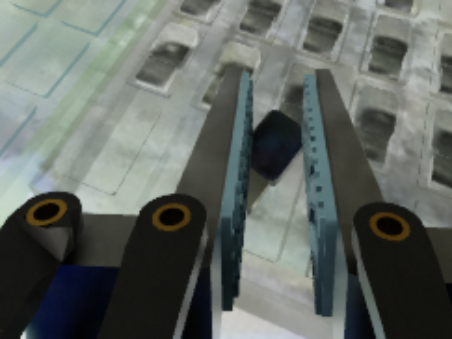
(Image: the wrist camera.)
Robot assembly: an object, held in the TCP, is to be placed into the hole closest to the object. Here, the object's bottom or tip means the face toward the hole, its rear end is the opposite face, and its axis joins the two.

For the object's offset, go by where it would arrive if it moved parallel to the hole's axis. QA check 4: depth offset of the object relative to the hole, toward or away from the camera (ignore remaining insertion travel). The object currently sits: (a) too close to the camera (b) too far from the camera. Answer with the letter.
b
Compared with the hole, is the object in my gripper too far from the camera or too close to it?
It's too far from the camera.
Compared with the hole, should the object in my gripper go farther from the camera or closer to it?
It should go closer to the camera.
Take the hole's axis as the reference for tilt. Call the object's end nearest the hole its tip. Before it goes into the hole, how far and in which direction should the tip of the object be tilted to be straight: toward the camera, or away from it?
7° toward the camera
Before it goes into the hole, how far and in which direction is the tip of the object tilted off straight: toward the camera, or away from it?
7° away from the camera
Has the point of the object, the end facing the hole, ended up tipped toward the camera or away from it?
Away from it
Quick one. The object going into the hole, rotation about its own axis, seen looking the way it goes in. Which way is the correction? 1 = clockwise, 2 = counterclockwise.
2
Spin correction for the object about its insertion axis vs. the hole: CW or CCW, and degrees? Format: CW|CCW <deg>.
CCW 19
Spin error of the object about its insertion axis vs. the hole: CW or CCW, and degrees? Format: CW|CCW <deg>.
CW 19
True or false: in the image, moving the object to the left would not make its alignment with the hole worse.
False
